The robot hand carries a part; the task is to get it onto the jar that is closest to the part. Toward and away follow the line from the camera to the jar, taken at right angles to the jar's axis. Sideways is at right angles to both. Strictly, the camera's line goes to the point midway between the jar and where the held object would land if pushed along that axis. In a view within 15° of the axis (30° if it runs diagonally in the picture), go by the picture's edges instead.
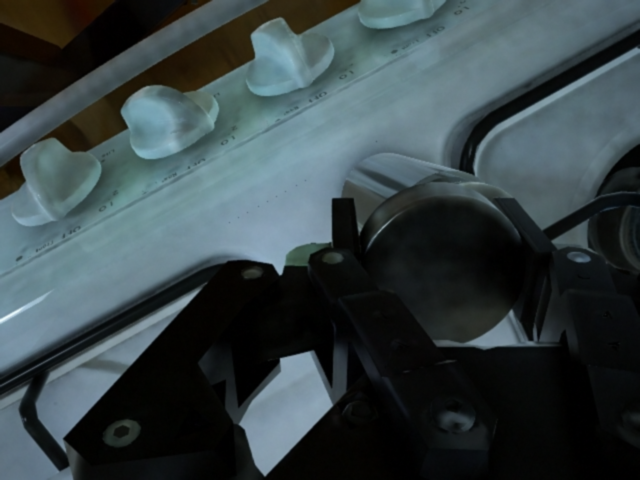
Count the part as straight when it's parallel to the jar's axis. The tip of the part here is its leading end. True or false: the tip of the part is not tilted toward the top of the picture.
False
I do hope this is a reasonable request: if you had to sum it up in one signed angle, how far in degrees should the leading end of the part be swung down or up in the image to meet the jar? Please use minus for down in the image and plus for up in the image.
-11°
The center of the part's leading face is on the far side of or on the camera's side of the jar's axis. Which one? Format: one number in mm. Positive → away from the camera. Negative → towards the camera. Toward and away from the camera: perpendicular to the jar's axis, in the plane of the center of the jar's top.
-18
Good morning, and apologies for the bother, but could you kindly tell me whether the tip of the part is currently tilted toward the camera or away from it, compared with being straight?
Away
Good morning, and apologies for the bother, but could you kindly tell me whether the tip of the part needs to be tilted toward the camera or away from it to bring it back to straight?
Toward
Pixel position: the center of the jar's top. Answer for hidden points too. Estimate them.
[474, 246]
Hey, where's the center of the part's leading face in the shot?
[431, 256]
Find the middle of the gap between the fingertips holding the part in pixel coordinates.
[418, 223]
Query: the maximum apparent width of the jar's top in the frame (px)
125 px
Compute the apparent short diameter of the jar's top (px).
110 px
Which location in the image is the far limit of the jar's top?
[519, 275]
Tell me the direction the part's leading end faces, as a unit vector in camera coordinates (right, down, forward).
[-0.01, -0.36, 0.93]
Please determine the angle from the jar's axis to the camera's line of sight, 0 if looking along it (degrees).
31°
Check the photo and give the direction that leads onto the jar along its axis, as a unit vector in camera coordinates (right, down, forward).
[-0.19, -0.24, 0.95]
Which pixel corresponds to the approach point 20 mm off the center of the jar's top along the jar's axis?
[507, 264]
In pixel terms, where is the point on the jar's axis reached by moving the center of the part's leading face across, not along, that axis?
[496, 258]
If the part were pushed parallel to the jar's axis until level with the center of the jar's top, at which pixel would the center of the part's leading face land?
[414, 244]
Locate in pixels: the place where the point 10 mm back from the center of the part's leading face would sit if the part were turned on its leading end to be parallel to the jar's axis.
[446, 266]
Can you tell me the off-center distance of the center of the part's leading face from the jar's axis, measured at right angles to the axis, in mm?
20 mm
